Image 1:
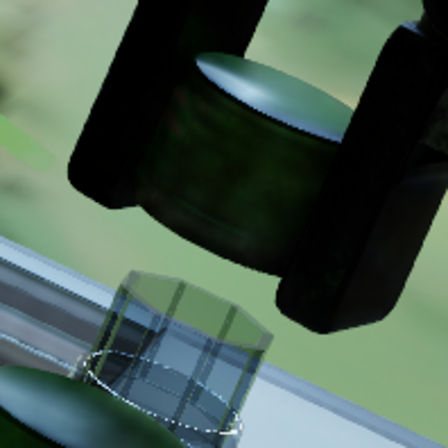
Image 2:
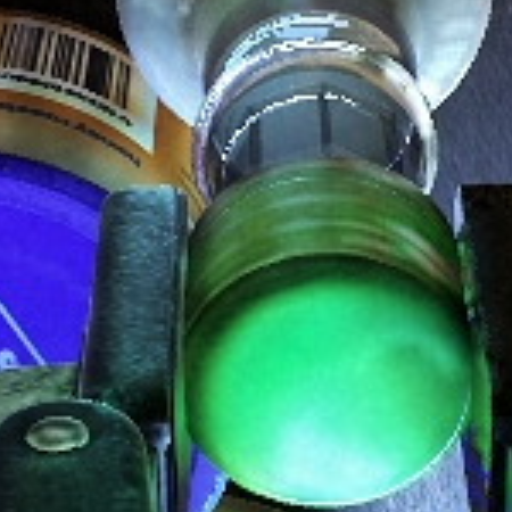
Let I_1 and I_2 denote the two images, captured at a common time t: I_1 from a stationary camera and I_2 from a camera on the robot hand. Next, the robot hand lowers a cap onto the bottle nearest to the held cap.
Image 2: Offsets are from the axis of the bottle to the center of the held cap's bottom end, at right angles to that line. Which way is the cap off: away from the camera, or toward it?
toward
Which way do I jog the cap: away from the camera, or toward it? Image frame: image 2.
away
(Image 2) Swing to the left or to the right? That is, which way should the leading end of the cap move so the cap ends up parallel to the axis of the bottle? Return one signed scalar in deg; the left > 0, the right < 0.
1
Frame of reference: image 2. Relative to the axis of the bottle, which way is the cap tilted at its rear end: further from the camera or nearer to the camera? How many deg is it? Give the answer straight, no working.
0°
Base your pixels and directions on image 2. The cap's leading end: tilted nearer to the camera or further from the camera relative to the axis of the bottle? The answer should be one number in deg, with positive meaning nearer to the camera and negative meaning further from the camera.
0
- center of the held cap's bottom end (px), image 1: [227, 230]
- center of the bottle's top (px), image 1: [197, 309]
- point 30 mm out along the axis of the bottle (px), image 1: [295, 86]
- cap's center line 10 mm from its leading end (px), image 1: [261, 156]
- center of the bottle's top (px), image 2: [320, 239]
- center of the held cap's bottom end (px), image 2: [321, 279]
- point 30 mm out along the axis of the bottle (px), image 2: [331, 415]
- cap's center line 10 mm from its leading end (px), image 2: [324, 337]
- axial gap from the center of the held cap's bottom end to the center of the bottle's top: 11 mm
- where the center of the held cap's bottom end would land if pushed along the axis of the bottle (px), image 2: [317, 220]
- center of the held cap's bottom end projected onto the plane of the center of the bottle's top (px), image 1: [191, 312]
